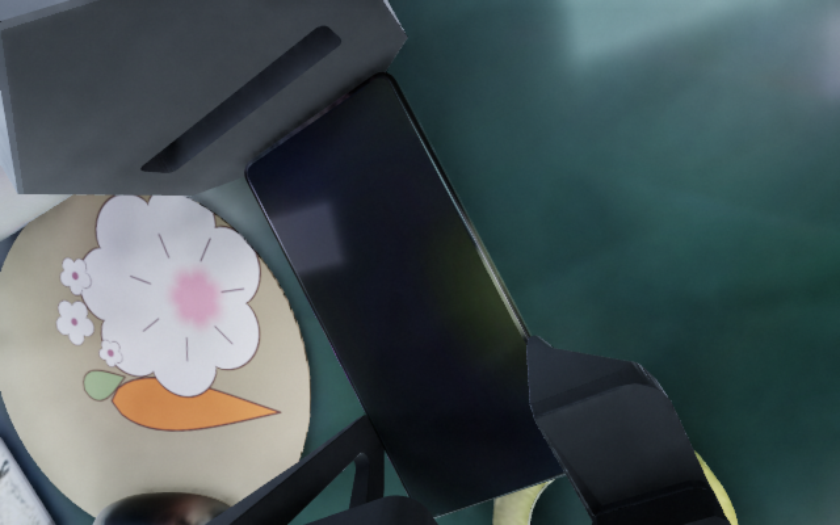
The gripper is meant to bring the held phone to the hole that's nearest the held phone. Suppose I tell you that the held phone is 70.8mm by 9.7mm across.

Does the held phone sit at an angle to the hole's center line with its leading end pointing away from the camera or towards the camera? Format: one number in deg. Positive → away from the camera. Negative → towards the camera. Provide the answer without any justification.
2
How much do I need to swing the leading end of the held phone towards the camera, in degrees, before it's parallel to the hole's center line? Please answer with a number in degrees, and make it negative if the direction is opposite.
2
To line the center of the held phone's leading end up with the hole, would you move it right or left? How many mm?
left, 20 mm
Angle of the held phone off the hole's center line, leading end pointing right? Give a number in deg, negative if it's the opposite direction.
2
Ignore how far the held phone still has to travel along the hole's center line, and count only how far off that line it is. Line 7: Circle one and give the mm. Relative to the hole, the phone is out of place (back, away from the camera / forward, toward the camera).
Back, away from the camera, 29 mm
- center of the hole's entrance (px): [237, 107]
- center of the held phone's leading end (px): [313, 121]
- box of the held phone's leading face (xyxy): [241, 66, 389, 167]
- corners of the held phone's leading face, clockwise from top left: [241, 164], [381, 66], [389, 75], [255, 167]
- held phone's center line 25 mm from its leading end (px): [343, 179]
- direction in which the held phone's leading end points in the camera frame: [-0.46, -0.89, 0.02]
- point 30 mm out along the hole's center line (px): [286, 193]
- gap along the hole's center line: 2 mm
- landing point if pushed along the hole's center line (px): [310, 115]
